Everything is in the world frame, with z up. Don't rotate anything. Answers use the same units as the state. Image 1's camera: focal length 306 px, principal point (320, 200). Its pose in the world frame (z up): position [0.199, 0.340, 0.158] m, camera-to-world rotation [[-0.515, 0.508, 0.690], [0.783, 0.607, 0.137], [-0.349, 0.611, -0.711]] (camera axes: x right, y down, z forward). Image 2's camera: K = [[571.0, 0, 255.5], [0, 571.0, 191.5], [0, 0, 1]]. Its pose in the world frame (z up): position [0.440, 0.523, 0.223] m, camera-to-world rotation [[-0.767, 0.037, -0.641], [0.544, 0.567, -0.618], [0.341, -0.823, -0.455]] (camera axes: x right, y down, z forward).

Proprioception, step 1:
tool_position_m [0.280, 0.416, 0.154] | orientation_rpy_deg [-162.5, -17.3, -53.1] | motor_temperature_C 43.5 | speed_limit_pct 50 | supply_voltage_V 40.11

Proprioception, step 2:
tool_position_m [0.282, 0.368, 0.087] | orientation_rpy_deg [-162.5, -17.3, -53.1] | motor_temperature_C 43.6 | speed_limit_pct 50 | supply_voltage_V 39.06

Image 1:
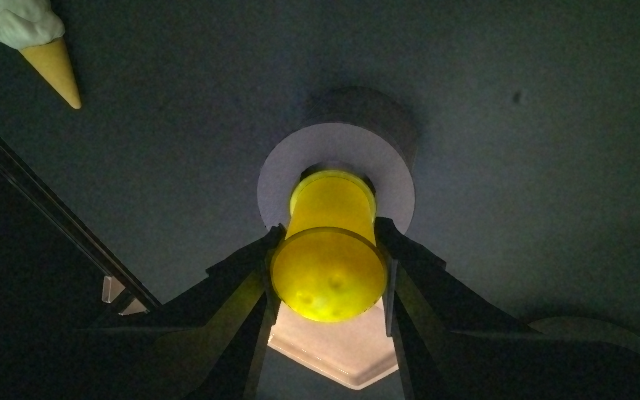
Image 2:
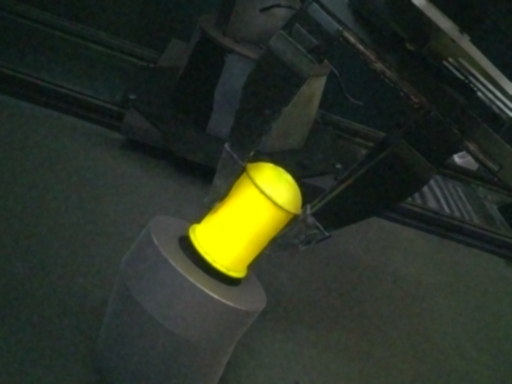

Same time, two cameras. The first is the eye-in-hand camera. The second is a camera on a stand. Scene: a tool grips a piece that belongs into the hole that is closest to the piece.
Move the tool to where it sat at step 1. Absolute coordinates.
[0.280, 0.416, 0.154]
